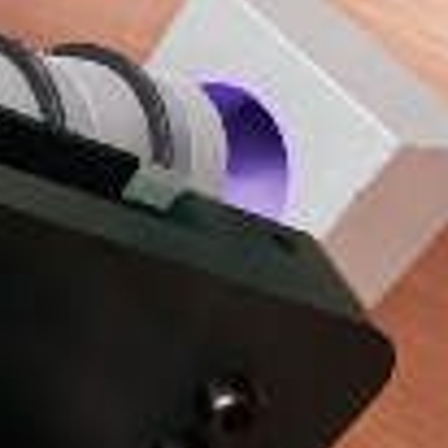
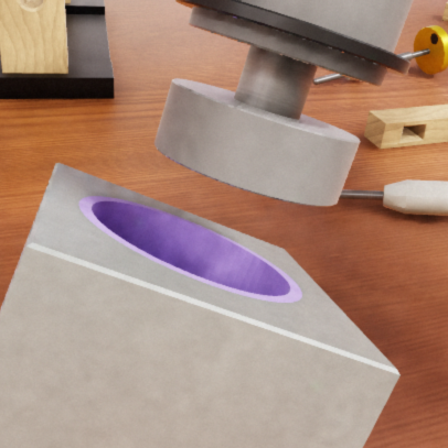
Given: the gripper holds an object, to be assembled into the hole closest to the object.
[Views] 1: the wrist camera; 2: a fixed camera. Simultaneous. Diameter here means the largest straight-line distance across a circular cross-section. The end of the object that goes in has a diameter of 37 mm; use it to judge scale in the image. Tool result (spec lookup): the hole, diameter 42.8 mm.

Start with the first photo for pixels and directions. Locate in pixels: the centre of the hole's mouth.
(206, 177)

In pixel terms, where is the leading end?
(151, 155)

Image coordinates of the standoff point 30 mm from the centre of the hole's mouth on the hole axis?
(115, 172)

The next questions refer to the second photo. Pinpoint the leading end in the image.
(246, 171)

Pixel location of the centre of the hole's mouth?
(192, 245)

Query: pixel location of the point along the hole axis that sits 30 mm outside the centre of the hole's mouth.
(253, 106)

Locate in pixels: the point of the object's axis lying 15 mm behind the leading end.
(270, 96)

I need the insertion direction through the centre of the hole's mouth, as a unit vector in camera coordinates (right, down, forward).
[-0.39, 0.90, 0.19]

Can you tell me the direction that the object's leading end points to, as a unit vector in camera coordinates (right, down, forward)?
[-0.30, 0.91, 0.28]

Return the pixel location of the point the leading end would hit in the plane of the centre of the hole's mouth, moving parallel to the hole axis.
(209, 254)

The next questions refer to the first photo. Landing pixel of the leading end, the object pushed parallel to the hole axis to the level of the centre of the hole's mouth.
(204, 159)

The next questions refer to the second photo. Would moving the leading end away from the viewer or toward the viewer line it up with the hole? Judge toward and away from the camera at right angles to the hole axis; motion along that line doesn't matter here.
Away

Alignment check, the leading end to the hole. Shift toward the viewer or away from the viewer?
Away

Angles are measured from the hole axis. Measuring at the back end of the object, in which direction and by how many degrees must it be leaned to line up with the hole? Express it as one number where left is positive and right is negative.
-5°

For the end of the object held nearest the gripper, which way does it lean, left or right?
left

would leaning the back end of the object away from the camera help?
yes

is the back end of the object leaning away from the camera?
no
